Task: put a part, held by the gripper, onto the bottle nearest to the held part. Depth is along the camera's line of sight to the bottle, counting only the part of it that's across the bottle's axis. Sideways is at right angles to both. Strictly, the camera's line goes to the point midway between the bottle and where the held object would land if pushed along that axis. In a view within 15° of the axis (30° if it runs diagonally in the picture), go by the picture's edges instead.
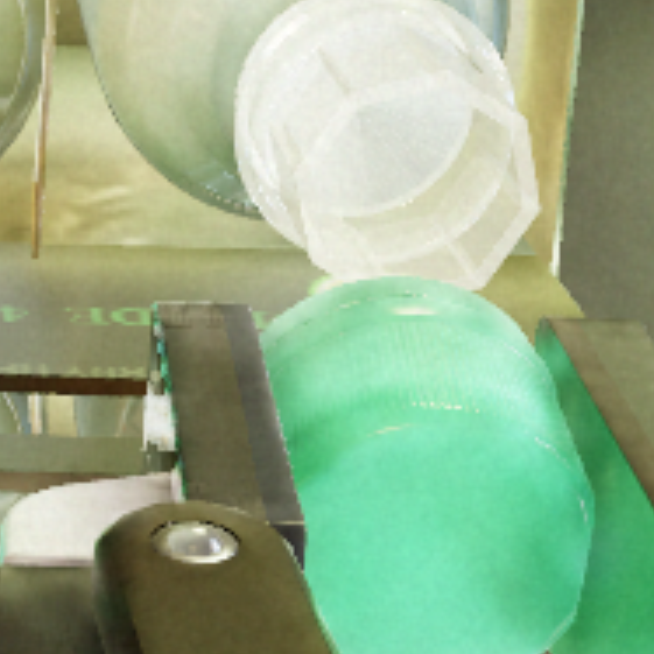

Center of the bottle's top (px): (417, 191)
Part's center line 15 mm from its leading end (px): (412, 522)
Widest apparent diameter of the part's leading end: 323 px
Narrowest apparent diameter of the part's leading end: 265 px
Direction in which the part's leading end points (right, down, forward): [0.03, -0.50, 0.87]
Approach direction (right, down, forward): [0.00, -0.36, 0.93]
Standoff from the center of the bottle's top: 15.5 mm
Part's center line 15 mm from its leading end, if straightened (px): (422, 494)
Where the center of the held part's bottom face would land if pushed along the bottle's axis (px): (350, 344)
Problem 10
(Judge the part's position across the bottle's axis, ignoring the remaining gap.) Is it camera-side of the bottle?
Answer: No.
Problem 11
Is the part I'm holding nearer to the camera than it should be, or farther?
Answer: It's farther than it should be.
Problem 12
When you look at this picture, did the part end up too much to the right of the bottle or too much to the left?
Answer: left
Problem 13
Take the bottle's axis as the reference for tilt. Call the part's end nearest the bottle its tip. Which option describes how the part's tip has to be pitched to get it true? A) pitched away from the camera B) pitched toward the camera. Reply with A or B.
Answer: A
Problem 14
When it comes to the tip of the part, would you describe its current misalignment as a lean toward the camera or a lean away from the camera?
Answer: Toward
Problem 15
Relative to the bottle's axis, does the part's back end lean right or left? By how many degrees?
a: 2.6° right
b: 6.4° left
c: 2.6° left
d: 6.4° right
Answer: b
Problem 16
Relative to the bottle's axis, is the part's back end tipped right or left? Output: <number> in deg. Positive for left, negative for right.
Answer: +6.4
